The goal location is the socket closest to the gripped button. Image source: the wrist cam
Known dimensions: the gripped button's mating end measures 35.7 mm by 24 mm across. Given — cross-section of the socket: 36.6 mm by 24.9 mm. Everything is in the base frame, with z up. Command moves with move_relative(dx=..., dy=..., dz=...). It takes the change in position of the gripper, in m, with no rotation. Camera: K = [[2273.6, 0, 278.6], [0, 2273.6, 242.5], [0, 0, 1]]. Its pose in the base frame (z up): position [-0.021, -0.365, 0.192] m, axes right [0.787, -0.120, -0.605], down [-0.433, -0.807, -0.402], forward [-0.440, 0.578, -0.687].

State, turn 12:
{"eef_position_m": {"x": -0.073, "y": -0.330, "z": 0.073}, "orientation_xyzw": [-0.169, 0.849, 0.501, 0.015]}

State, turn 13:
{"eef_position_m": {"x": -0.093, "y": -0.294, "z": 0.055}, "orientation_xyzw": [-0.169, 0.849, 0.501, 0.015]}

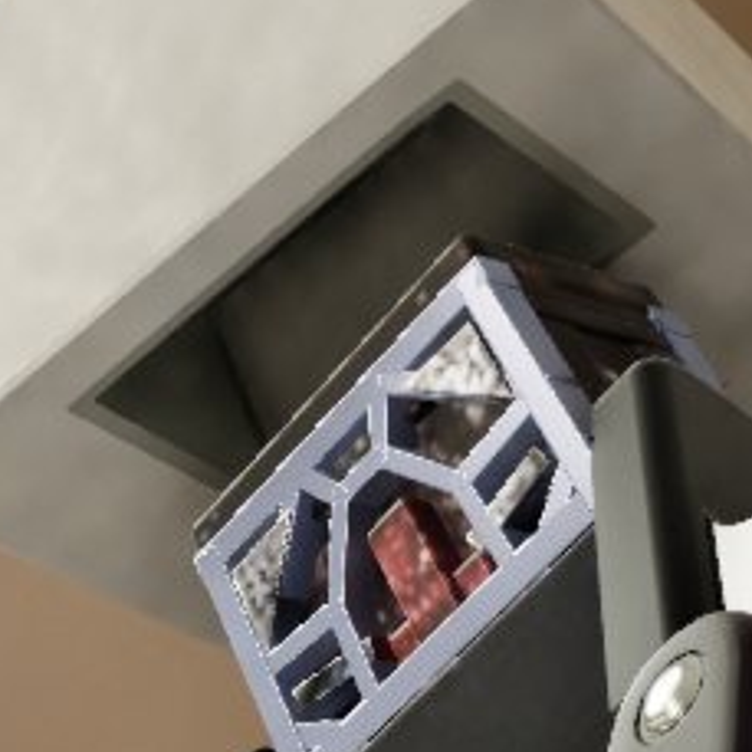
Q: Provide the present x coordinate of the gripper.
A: -0.093
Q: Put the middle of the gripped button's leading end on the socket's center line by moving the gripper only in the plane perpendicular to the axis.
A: move_relative(dx=0.002, dy=0.001, dz=0.008)
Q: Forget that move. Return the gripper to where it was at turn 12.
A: move_relative(dx=0.020, dy=-0.036, dz=0.018)
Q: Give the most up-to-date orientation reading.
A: [-0.169, 0.849, 0.501, 0.015]
